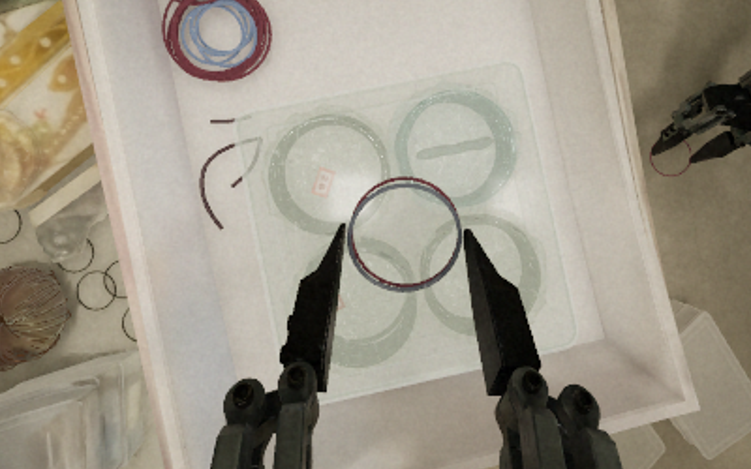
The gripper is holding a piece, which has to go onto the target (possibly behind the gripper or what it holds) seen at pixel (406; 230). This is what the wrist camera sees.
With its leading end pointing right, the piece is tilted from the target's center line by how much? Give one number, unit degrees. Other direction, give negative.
-1.5
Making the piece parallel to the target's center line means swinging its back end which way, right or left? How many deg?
1.5° left
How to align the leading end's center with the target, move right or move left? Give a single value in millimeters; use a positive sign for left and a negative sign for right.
-1.6
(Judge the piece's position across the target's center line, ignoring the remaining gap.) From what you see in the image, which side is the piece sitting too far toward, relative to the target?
The left
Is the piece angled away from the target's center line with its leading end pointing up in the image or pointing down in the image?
Up
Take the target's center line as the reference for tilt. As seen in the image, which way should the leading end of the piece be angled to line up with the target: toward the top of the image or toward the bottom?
bottom
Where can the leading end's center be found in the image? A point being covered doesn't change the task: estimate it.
[404, 237]
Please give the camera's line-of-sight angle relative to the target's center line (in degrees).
11.7
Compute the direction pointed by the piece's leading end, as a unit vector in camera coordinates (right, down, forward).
[-0.05, -0.15, 0.99]
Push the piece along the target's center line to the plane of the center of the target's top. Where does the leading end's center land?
[403, 229]
